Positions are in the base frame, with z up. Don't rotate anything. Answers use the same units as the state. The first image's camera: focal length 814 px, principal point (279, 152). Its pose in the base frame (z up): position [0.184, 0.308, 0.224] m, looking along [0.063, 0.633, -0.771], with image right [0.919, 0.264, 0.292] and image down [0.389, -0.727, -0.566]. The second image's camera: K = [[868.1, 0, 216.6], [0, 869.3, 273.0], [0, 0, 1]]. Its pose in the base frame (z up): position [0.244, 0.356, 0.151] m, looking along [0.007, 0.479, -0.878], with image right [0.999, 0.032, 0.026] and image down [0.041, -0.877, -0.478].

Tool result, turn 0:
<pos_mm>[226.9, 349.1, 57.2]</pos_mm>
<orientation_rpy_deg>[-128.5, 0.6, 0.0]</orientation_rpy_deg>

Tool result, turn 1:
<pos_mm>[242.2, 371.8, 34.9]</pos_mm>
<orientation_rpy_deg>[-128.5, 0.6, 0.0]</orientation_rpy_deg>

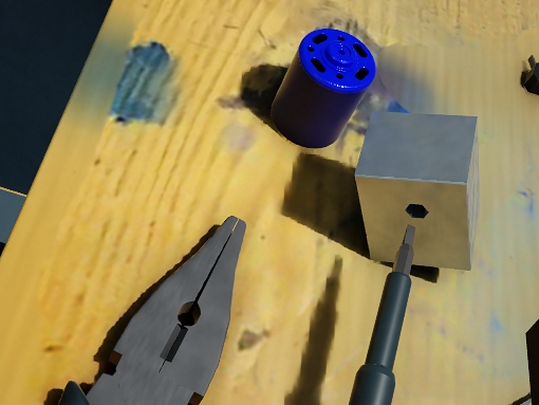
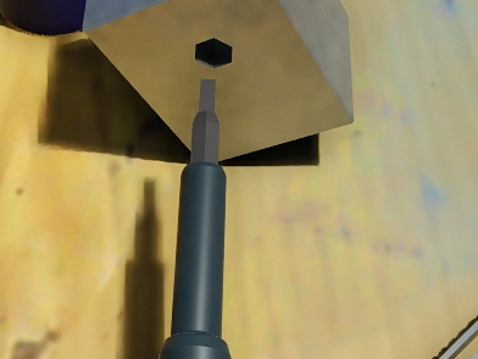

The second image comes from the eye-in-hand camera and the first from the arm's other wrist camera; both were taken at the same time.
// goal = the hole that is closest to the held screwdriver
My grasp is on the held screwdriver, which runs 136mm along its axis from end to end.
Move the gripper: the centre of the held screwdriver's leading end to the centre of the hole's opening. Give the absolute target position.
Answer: [242.9, 377.8, 34.7]

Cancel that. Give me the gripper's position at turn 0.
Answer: [226.9, 349.1, 57.2]
